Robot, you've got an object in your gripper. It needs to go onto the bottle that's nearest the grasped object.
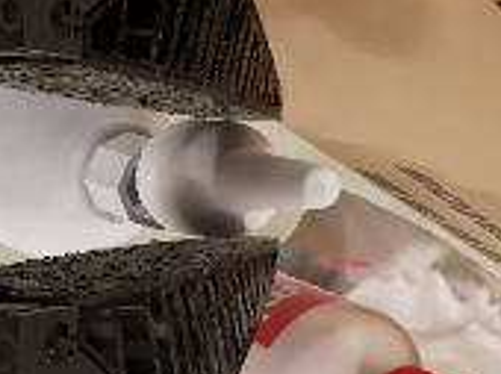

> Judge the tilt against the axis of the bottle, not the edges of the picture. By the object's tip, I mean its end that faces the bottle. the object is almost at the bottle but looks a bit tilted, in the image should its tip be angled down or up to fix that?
its tip should be angled up.
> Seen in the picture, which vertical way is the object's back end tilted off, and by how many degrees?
Up, 6.2°
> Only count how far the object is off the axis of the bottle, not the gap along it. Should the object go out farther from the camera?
No
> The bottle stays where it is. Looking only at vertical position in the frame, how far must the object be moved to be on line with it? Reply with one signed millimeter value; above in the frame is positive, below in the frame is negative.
-3 mm
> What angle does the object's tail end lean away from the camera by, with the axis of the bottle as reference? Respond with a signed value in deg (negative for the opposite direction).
-7.8
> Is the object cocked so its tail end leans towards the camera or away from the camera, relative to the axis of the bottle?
Towards
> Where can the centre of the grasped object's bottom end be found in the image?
(192, 177)
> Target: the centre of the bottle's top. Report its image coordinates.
(161, 186)
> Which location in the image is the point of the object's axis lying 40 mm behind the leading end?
(316, 185)
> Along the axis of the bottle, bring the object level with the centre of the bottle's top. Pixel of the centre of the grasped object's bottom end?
(187, 175)
